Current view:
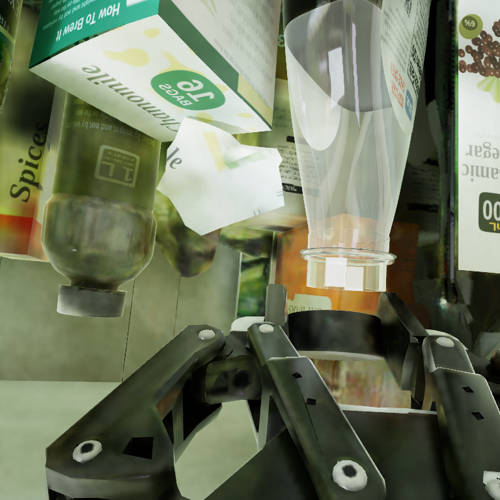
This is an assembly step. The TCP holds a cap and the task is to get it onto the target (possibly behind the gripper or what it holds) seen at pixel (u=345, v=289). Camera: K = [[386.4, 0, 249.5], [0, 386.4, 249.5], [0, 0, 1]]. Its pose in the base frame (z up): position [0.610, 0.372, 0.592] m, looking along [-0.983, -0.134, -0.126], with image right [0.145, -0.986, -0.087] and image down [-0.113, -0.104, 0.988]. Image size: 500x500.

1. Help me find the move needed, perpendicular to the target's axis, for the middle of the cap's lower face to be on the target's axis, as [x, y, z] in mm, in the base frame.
[-6.5, -7.5, 0.0]
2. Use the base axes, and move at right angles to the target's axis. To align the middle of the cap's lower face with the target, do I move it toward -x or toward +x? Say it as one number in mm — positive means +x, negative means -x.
-6.5
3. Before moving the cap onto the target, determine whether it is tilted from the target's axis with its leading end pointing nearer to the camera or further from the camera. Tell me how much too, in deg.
Further, 11°
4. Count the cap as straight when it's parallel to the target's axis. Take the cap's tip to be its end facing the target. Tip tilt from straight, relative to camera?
11° away from the camera.
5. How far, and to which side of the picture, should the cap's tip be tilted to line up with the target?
4° to the right
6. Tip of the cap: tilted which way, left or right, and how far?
4° to the left
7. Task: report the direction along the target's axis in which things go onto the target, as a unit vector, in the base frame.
[0.00, 0.00, -1.00]
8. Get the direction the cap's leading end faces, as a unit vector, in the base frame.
[-0.21, 0.00, -0.98]
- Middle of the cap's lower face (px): (331, 318)
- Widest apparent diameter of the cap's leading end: 96 px
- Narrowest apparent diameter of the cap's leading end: 16 px
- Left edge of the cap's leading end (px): (285, 317)
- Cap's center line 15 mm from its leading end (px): (332, 355)
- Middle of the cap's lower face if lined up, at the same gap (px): (343, 318)
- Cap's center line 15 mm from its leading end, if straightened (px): (329, 355)
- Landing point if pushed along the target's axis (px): (333, 287)
